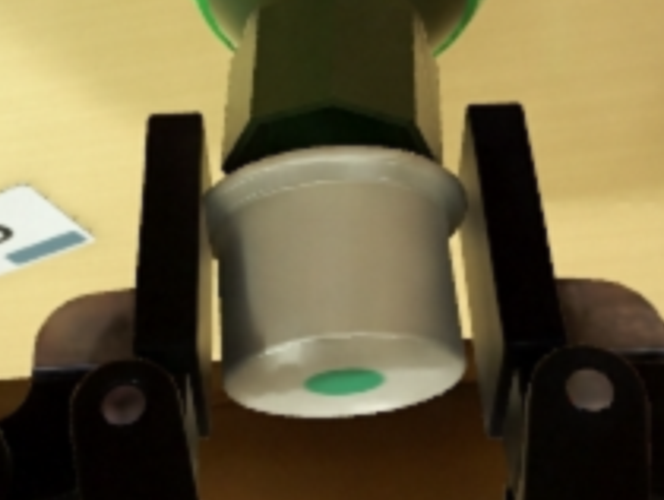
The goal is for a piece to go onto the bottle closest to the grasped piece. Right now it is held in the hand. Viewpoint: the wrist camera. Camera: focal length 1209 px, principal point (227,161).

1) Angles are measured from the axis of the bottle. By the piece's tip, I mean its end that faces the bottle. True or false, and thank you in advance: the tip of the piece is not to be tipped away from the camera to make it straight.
False
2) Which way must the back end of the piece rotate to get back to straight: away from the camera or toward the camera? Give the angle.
Toward the camera, 10°
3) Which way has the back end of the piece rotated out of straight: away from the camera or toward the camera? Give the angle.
Away from the camera, 10°
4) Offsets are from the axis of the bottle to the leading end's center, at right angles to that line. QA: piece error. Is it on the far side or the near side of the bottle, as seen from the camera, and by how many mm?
Far side, 2 mm
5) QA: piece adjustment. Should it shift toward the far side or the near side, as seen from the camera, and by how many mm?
Near side, 2 mm
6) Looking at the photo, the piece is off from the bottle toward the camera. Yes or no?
No
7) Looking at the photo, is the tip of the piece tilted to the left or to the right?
To the left.
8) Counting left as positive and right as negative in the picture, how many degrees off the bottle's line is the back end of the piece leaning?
-6°
